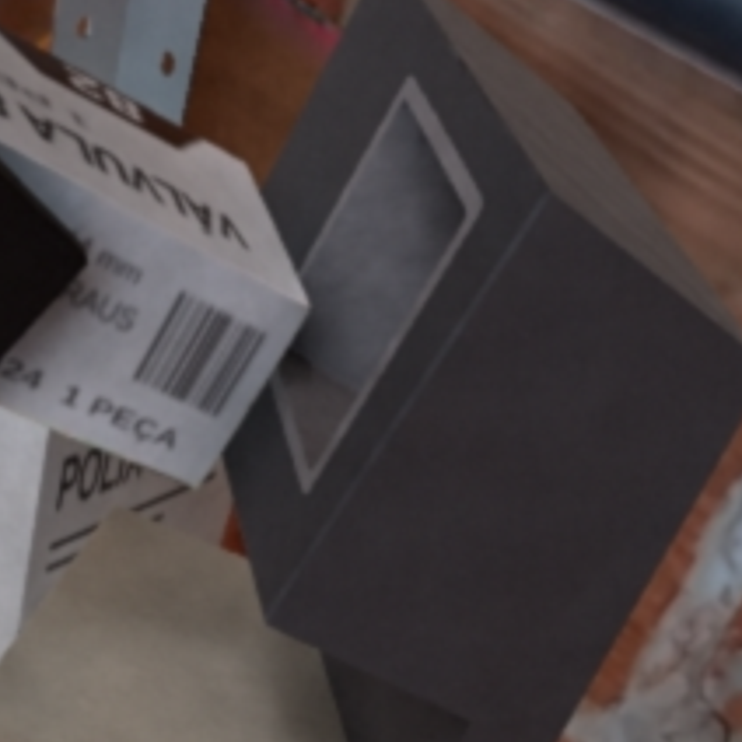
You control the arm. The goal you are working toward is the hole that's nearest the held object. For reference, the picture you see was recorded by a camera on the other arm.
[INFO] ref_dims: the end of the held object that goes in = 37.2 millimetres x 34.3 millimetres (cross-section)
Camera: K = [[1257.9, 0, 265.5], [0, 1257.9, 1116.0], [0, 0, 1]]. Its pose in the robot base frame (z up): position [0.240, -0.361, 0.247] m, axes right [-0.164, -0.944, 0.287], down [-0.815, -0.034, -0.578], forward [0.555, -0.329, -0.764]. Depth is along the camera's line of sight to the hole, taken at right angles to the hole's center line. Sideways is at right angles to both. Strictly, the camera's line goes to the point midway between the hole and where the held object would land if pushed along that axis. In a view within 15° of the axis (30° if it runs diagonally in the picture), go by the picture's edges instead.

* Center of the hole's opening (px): (357, 286)
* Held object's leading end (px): (222, 331)
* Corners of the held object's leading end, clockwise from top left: (247, 162), (318, 313), (197, 492), (141, 347)
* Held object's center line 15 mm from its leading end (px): (148, 294)
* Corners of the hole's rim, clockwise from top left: (404, 96), (472, 215), (310, 472), (267, 340)
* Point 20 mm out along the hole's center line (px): (245, 212)
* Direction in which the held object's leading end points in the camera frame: [0.76, 0.00, 0.64]
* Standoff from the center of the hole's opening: 8 mm
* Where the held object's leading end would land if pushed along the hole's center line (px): (261, 355)
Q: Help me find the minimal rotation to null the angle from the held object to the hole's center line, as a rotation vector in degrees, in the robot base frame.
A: [-1, 4, -13]
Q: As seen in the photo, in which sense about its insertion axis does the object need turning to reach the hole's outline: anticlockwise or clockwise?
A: anticlockwise
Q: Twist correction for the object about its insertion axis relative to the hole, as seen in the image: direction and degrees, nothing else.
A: counterclockwise 5°
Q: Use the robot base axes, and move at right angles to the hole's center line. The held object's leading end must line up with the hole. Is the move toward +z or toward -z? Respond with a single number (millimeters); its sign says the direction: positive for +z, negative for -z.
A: 20
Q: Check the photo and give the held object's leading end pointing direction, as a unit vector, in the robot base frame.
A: [0.23, -0.93, -0.27]
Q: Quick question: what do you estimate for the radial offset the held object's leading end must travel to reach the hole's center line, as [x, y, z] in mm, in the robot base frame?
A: [-19.8, -5.6, 20.4]
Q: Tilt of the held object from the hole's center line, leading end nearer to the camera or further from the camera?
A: Further
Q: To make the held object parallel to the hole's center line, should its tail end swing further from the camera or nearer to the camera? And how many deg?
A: Further, 13°
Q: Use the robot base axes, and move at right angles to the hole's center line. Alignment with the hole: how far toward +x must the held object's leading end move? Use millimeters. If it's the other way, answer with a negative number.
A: -20
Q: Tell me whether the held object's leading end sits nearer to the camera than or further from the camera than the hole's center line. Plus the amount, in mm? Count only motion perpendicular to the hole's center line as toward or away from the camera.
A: Further, 25 mm
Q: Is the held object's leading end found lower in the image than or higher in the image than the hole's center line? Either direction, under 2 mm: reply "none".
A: Lower
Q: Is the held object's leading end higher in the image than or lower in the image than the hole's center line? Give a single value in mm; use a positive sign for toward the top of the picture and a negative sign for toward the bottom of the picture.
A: -15
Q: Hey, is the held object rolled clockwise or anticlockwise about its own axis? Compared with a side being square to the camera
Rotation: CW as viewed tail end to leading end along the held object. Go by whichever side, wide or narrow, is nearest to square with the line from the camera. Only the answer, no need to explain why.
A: Clockwise
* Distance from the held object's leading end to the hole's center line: 29 mm
